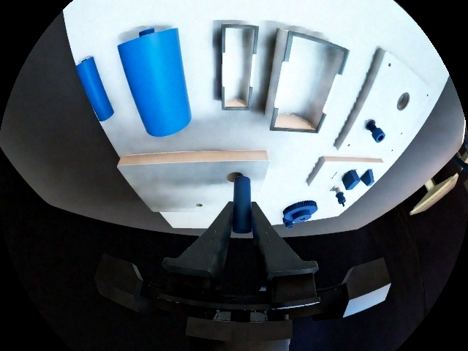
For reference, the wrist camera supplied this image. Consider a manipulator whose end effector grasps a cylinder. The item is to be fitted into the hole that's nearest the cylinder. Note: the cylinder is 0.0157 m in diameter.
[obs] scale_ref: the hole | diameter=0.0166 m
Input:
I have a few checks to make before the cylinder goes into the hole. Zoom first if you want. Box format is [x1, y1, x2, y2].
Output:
[190, 150, 290, 250]
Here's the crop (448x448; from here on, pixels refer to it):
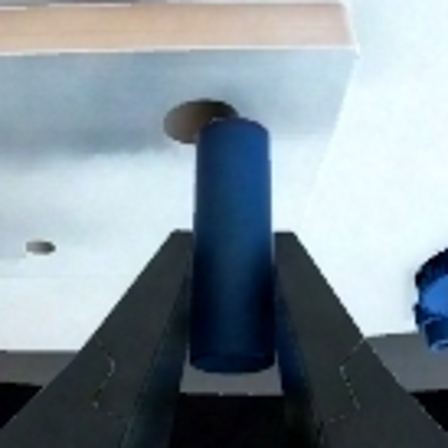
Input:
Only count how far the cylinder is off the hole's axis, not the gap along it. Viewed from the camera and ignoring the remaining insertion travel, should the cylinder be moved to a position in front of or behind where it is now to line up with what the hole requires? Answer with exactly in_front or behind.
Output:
behind
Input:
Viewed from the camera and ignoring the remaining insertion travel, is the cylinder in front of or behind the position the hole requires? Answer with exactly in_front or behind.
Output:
in_front
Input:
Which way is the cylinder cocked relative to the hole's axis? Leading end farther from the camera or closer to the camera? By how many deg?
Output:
Closer, 2°
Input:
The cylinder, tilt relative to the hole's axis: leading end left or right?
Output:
Right
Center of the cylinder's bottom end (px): (232, 136)
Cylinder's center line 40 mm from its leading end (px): (232, 318)
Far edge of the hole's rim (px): (204, 145)
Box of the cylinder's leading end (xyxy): [195, 115, 269, 155]
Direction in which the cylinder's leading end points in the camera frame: [0.03, -0.83, 0.56]
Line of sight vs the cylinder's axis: 58°
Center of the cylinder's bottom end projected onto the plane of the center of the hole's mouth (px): (230, 116)
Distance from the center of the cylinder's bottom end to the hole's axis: 6.7 mm
